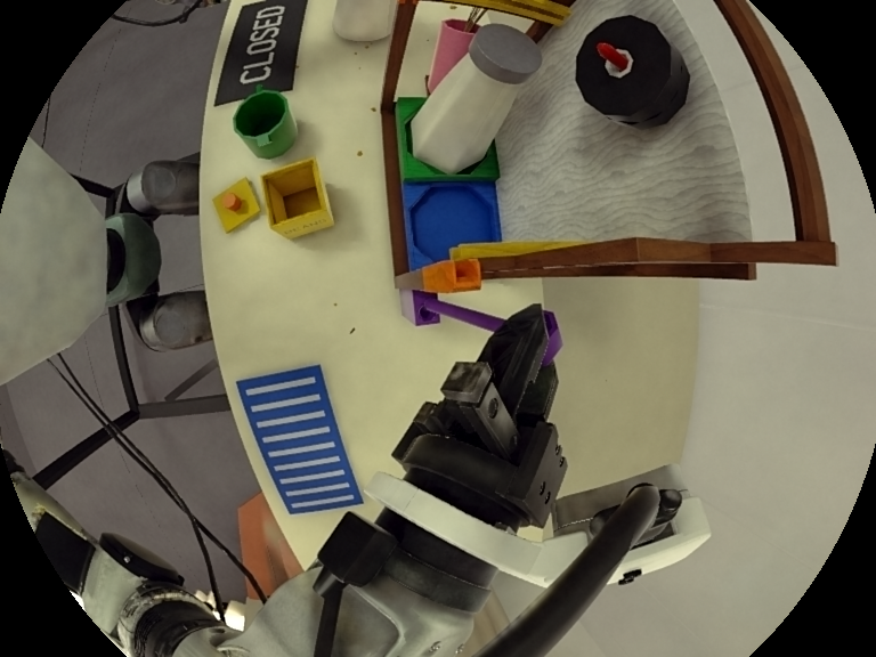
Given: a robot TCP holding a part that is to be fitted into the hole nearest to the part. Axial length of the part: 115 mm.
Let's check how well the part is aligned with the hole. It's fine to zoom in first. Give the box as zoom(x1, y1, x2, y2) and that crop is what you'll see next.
zoom(360, 230, 480, 350)
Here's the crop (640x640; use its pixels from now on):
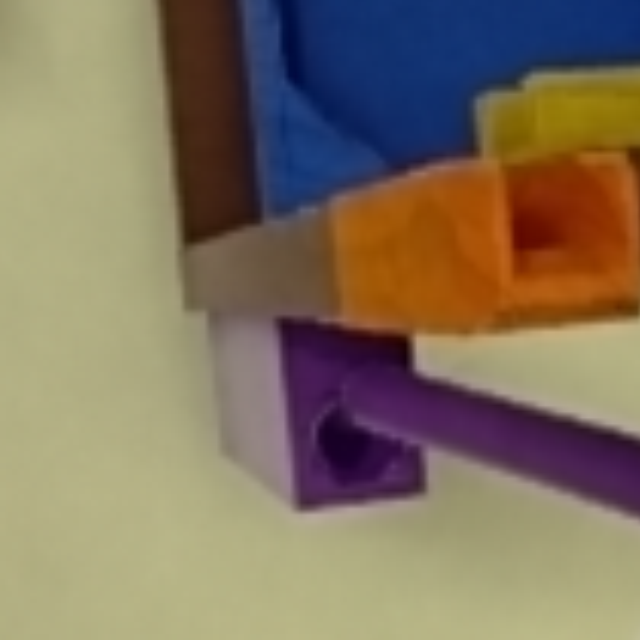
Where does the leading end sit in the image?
(362,390)
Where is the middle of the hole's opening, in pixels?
(356,437)
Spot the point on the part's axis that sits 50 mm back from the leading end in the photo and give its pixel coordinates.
(585,460)
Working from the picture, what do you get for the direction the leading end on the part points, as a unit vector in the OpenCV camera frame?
[-0.56, -0.23, 0.80]
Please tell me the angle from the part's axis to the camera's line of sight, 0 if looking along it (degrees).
34 deg
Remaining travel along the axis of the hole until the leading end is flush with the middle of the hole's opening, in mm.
Unclear when looking along the axis: about 0 to 25 mm. A side view would help.
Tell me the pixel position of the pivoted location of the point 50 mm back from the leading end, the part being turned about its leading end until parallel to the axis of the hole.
(450,414)
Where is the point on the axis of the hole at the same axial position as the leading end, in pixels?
(360,439)
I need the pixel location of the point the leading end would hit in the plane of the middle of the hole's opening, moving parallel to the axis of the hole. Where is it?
(357,389)
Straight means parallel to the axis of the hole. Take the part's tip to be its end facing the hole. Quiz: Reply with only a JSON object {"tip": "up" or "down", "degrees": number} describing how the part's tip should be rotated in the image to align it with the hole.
{"tip": "down", "degrees": 7}
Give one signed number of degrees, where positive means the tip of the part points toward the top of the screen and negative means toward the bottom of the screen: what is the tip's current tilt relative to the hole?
7
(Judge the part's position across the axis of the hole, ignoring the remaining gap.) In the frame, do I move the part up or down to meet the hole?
down
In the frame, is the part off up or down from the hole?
up
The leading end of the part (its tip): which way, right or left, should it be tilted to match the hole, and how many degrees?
Right, 21°
